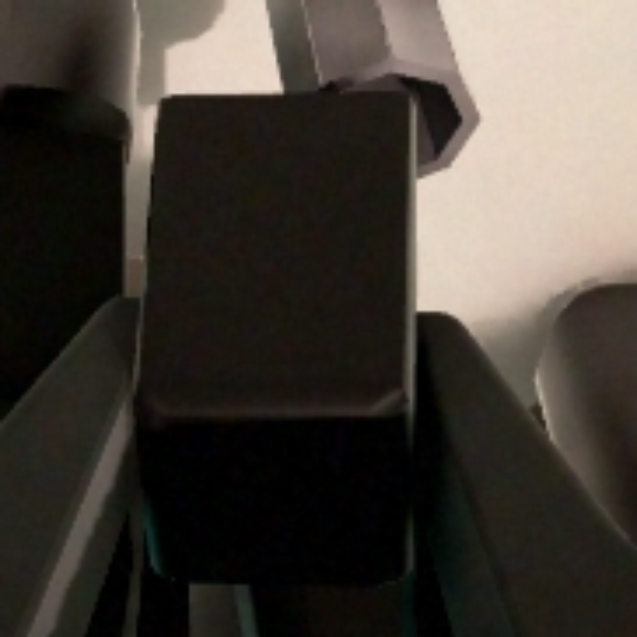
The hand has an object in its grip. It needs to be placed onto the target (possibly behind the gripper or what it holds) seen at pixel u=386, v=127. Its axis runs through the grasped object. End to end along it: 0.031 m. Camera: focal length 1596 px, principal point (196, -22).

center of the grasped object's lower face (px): (289, 199)
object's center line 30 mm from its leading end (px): (275, 489)
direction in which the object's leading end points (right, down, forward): [0.08, -0.47, 0.88]
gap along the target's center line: 4.1 mm
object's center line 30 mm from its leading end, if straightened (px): (355, 554)
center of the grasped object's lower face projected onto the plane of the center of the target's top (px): (282, 160)
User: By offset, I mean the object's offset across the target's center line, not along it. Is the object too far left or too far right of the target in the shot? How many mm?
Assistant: Left, 8.6 mm
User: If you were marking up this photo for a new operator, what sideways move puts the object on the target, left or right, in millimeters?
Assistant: Right, 8.6 mm
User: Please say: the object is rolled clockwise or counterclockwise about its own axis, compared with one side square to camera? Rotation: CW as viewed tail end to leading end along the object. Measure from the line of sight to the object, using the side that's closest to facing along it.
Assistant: counterclockwise
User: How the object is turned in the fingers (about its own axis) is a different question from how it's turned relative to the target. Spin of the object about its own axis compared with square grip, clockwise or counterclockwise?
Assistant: counterclockwise
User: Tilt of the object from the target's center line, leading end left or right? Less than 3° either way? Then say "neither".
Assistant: right
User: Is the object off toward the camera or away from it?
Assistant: away
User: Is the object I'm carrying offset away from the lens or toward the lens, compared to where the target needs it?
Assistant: It's offset away from the lens.
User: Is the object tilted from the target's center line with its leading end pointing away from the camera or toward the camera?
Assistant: away
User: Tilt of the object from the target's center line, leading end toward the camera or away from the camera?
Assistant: away
